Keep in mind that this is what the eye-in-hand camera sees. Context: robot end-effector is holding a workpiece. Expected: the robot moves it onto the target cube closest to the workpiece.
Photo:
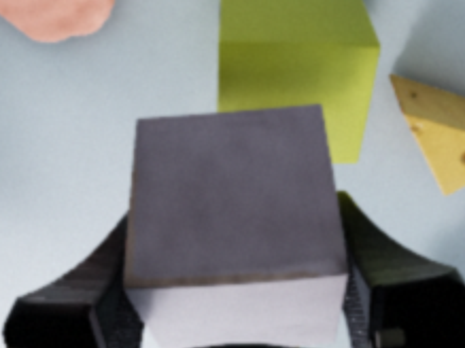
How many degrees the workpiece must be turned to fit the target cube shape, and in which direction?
7° clockwise
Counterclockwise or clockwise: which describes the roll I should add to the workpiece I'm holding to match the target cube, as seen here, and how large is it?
Clockwise, 7°.
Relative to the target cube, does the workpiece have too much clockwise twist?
No.
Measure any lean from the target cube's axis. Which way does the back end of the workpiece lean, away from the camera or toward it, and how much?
Away from the camera, 11 degrees.
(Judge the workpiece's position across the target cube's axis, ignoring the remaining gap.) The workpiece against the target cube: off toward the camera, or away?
away
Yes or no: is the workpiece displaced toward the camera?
No
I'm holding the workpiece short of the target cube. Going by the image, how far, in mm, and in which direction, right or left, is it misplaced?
23.1 mm, left
